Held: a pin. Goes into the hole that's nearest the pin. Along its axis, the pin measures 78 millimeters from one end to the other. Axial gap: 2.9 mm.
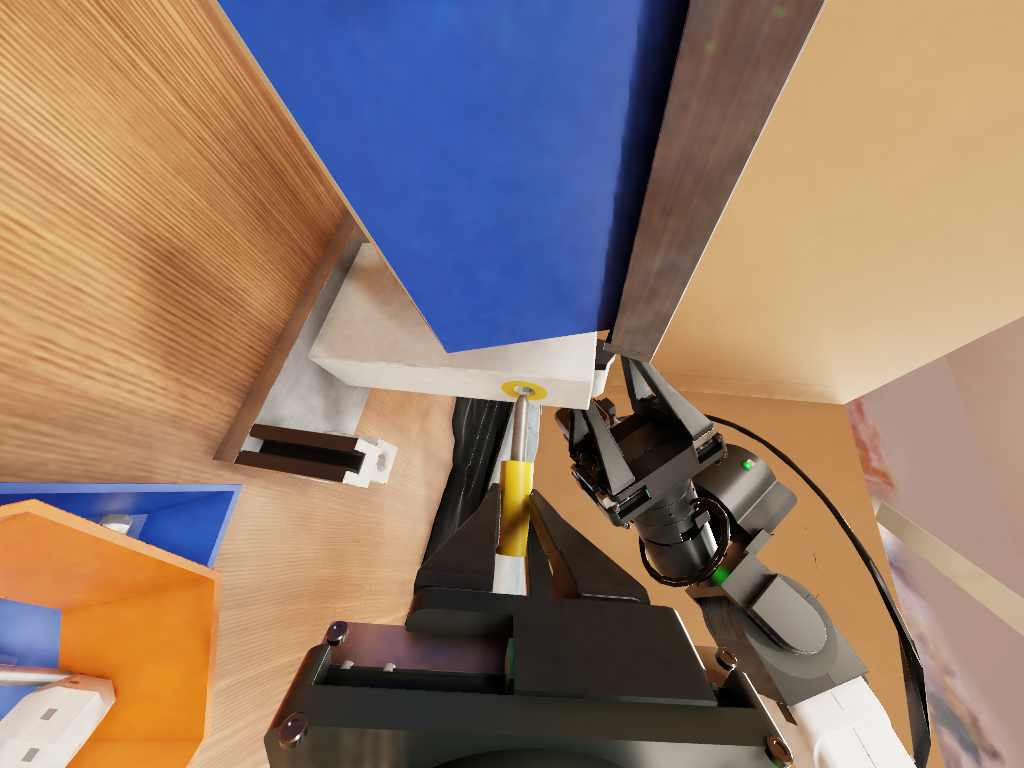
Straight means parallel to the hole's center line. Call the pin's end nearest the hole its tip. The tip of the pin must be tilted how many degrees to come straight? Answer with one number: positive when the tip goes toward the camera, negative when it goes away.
-3°

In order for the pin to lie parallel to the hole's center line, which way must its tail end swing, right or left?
left

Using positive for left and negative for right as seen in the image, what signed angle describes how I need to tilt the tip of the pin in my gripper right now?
-4°

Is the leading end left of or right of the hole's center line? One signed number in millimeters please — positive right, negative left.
0

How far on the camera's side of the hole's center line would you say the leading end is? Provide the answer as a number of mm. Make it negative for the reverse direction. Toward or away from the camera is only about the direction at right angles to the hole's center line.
0
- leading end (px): [523, 395]
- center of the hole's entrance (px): [524, 390]
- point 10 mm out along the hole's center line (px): [521, 407]
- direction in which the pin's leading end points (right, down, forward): [0.09, -0.94, 0.34]
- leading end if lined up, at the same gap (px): [523, 395]
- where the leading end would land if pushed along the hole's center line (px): [523, 390]
